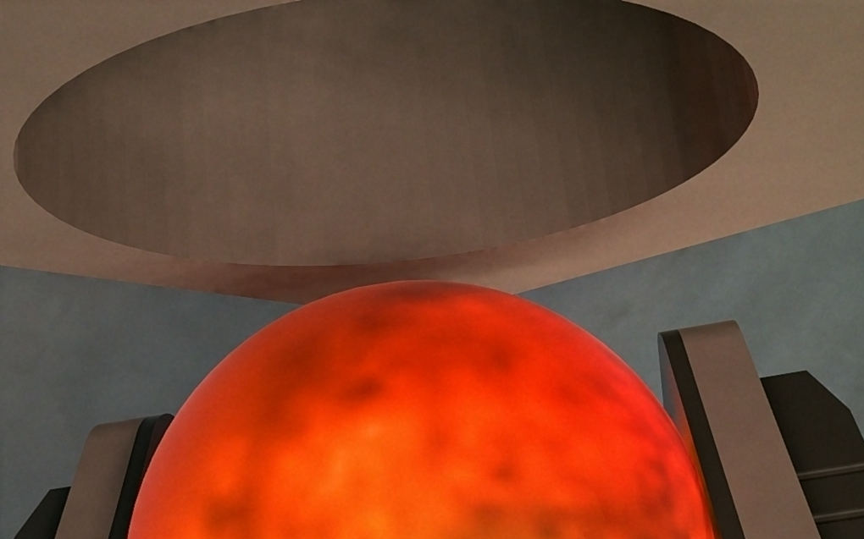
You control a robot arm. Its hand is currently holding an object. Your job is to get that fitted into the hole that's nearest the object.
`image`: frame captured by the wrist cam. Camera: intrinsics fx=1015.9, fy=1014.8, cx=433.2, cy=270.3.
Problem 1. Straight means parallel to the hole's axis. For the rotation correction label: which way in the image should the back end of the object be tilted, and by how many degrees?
Left, 3.1°
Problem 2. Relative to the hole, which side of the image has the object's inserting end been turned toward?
Left
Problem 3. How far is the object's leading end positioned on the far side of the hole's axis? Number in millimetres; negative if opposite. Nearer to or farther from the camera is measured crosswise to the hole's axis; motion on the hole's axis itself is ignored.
13.9
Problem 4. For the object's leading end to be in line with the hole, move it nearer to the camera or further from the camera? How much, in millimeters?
nearer, 13.9 mm
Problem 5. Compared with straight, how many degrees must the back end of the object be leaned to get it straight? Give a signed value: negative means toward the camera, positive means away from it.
-12.8°
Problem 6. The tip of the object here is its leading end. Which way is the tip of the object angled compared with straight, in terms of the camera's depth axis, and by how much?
Toward the camera, 12.8°
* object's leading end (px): (379,284)
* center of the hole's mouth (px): (394,170)
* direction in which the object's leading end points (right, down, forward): [-0.15, -0.99, 0.02]
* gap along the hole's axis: 4.9 mm
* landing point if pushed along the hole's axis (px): (373,228)
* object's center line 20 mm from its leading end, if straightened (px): (402,527)
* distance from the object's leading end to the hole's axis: 14.0 mm
